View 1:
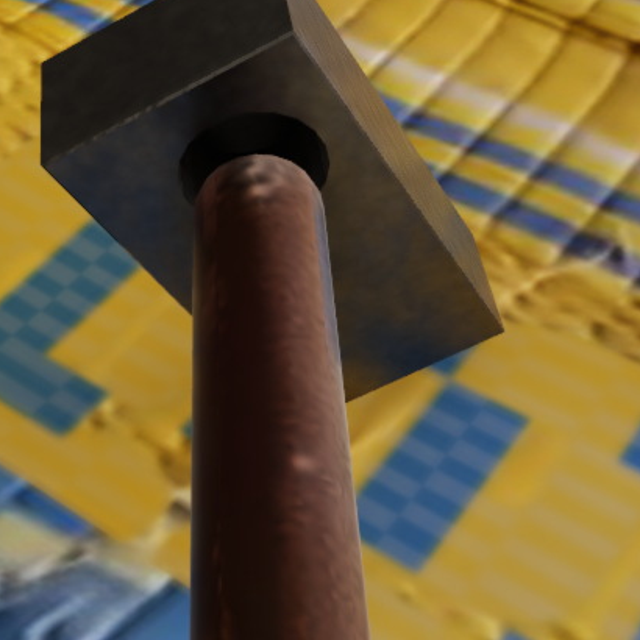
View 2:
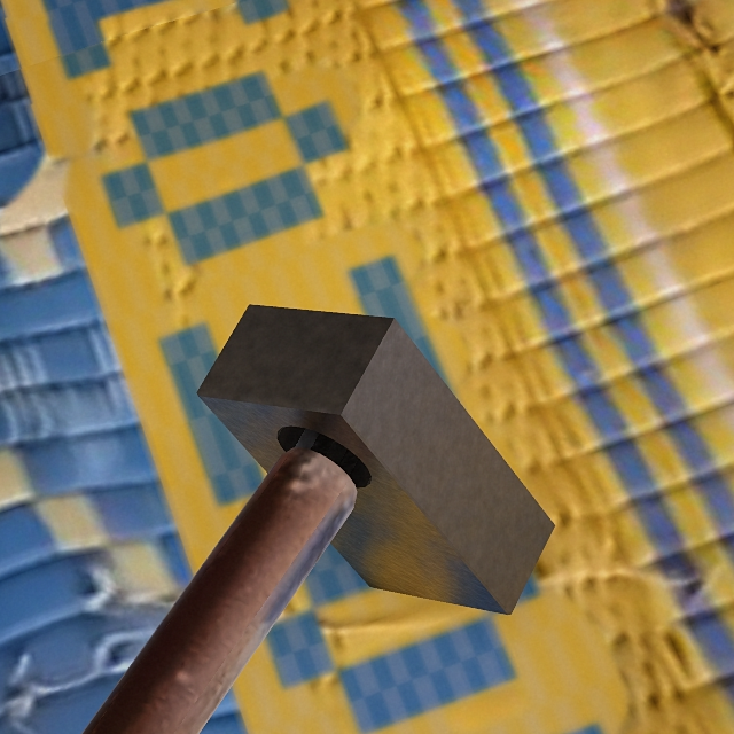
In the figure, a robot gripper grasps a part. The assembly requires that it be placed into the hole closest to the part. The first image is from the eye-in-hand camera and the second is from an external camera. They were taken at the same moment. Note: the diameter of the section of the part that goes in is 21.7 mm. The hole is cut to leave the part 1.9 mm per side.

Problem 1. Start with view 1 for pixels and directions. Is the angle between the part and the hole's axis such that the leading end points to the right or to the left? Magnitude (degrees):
Right, 4.2 deg
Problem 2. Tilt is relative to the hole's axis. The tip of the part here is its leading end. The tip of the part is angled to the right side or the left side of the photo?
It is angled to the right side.
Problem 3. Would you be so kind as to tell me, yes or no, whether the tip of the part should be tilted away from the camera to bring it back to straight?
No
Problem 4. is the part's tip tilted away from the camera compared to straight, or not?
yes
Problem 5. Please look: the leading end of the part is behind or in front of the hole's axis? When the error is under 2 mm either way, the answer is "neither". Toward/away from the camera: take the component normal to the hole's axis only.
Behind
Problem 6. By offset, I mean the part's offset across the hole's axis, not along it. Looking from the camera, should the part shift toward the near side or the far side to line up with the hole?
Near side
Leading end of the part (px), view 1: (258, 201)
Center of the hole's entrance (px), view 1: (254, 171)
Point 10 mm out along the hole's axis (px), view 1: (260, 212)
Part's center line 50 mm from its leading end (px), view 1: (269, 425)
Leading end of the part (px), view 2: (322, 474)
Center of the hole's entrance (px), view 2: (323, 457)
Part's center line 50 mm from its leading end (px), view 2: (209, 635)
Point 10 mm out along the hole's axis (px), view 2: (305, 491)
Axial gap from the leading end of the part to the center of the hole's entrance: 2.4 mm
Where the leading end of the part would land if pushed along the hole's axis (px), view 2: (326, 466)
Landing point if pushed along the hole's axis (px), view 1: (256, 191)
